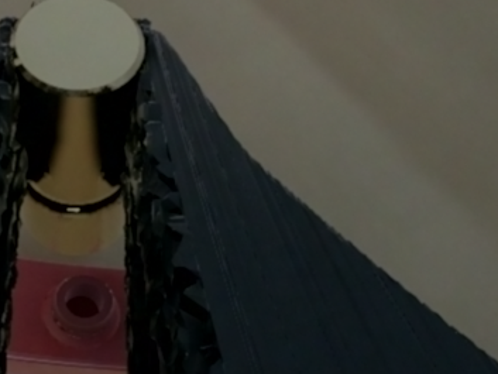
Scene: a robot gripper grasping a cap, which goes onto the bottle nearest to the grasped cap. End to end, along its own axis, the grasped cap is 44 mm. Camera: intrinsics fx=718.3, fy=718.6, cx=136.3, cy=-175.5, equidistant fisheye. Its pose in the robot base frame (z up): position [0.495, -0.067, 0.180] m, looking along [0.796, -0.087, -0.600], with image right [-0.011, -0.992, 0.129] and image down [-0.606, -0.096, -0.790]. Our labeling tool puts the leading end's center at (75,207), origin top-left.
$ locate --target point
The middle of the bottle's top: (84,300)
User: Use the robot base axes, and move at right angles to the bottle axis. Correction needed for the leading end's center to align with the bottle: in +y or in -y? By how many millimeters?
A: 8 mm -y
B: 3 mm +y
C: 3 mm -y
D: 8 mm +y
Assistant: C

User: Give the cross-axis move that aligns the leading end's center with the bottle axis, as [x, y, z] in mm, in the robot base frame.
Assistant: [-10.5, -3.0, 0.0]

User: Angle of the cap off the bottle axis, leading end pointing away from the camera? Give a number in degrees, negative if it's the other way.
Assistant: -3

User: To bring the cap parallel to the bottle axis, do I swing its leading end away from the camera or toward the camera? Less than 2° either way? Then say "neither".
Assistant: Away

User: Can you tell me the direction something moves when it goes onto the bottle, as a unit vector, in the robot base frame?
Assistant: [0.00, 0.00, -1.00]

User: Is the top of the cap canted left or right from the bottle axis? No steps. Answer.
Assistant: Left

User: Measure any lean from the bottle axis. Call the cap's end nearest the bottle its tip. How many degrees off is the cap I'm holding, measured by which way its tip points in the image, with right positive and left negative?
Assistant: 4°

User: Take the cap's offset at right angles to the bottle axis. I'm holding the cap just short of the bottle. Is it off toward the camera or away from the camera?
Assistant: It's off away from the camera.

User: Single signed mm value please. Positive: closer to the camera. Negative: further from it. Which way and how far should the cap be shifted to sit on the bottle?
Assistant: 10
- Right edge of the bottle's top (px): (113,306)
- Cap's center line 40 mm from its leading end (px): (77,58)
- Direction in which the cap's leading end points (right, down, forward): [-0.07, 0.83, 0.55]
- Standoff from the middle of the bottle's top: 20 mm
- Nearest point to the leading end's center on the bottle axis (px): (93,269)
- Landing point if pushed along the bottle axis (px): (69,246)
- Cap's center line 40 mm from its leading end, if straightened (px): (97,77)
